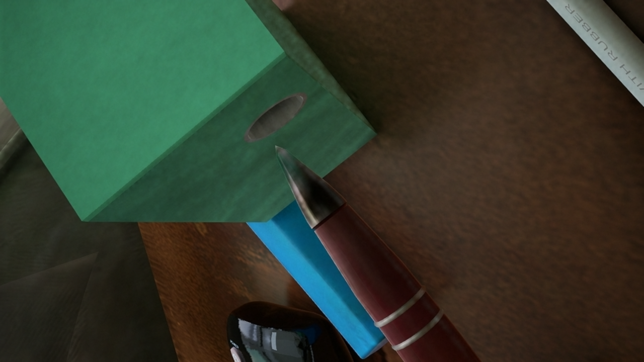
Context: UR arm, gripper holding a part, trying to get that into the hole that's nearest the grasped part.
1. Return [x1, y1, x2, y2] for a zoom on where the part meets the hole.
[160, 50, 430, 320]
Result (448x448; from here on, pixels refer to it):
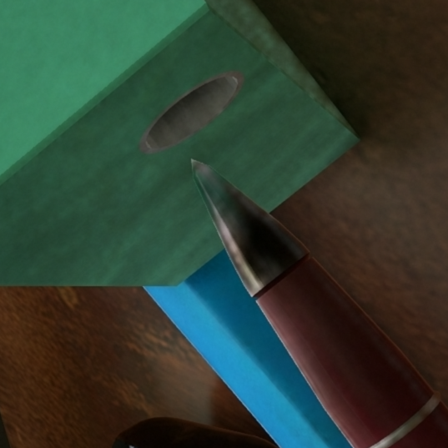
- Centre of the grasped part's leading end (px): [191, 158]
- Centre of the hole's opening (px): [192, 113]
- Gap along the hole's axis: 2.7 mm
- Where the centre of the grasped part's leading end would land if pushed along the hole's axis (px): [177, 139]
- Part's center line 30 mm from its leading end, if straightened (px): [352, 376]
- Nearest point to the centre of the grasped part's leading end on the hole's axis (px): [206, 132]
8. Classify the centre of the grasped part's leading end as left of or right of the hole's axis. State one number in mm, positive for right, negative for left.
-3.1
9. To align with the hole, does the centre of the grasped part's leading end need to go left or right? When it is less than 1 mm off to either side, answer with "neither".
Right
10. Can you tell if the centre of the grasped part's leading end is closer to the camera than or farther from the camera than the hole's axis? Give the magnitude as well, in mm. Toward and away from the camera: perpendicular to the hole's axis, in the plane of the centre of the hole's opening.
Farther, 4.6 mm
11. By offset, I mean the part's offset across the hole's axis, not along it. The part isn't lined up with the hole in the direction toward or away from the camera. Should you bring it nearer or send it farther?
Nearer
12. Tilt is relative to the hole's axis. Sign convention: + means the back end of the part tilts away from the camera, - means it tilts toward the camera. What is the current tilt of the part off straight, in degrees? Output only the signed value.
+7
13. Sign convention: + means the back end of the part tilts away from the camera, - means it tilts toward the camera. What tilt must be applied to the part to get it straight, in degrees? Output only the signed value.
-7
